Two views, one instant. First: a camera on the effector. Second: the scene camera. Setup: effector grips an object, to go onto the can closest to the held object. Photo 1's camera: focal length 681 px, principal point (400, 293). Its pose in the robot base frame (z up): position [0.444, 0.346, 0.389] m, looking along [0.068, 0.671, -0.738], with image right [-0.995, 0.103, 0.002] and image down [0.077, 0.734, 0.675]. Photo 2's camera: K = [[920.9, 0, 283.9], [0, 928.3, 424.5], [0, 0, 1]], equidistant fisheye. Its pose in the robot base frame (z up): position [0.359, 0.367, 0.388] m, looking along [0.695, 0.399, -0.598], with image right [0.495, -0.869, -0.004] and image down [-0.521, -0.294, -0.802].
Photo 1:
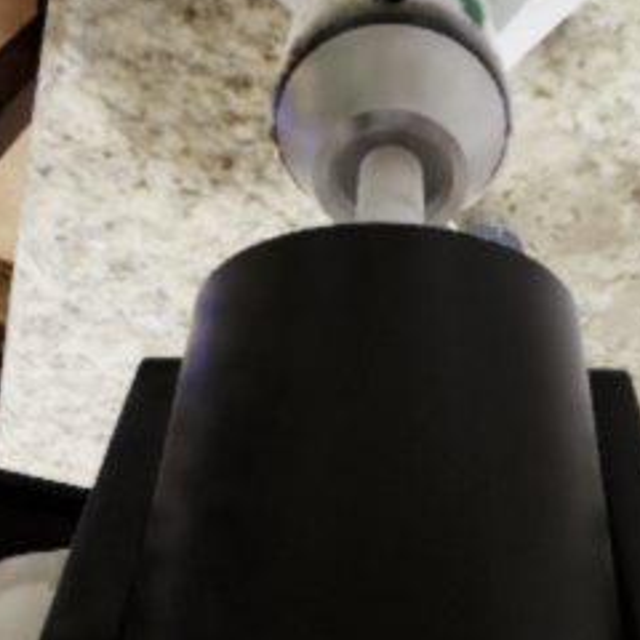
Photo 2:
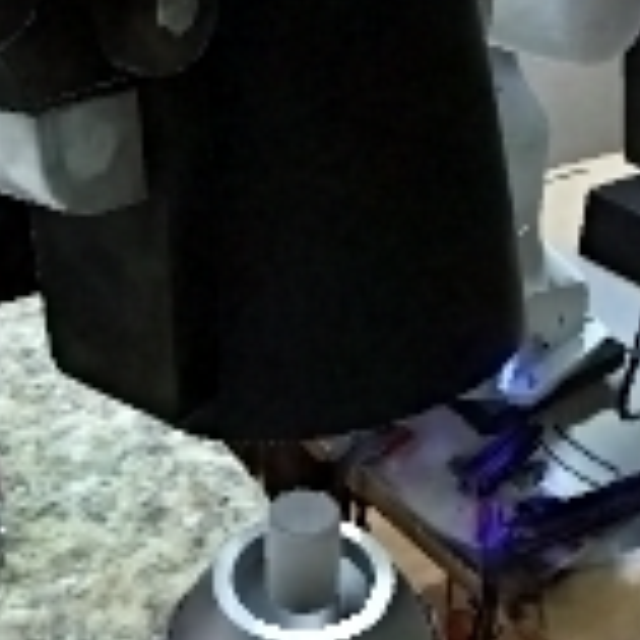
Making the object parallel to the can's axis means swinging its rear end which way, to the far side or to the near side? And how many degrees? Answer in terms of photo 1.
near side, 16°
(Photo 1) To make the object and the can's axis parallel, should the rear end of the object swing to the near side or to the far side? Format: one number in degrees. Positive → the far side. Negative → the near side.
-16
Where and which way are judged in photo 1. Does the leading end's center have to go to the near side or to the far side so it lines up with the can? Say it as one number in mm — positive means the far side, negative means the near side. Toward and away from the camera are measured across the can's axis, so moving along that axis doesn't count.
4.5
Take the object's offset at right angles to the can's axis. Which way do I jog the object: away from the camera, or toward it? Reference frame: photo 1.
away
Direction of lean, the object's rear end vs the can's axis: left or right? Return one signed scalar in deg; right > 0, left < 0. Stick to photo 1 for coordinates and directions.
-1
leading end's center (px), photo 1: (387, 335)
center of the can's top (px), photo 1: (390, 225)
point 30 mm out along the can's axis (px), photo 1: (388, 351)
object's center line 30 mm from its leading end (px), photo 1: (379, 567)
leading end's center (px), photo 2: (334, 347)
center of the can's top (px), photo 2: (304, 511)
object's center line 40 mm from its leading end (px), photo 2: (269, 45)
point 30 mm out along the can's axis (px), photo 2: (306, 345)
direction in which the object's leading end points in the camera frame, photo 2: [0.21, 0.88, 0.43]
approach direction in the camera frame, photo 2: [0.00, 0.80, 0.60]
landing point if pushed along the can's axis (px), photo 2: (328, 522)
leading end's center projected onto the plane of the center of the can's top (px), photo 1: (389, 204)
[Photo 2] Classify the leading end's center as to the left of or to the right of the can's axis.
right
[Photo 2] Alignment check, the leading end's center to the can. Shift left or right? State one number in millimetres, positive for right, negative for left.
-3.8
